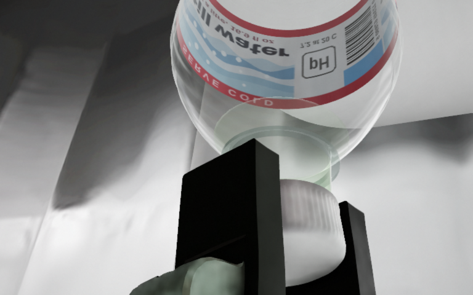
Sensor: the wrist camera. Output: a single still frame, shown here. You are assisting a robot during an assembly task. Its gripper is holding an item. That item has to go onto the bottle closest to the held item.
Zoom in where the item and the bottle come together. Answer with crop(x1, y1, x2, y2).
crop(170, 75, 390, 295)
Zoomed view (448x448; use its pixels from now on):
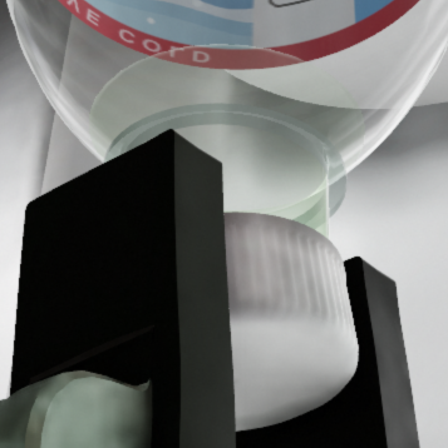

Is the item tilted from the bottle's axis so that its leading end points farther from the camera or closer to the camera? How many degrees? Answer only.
4° farther

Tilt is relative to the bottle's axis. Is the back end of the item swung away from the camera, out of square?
No

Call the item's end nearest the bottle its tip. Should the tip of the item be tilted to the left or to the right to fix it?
The tip should be tilted to the right.

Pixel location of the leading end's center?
(217, 286)

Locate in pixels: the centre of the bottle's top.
(222, 188)

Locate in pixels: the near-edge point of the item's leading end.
(220, 212)

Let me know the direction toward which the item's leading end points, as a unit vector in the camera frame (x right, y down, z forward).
[-0.05, -0.77, 0.64]

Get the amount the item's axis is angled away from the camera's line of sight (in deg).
58

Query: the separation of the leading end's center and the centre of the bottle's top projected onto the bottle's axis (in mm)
12

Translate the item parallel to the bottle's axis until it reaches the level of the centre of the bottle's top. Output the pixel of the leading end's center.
(222, 190)
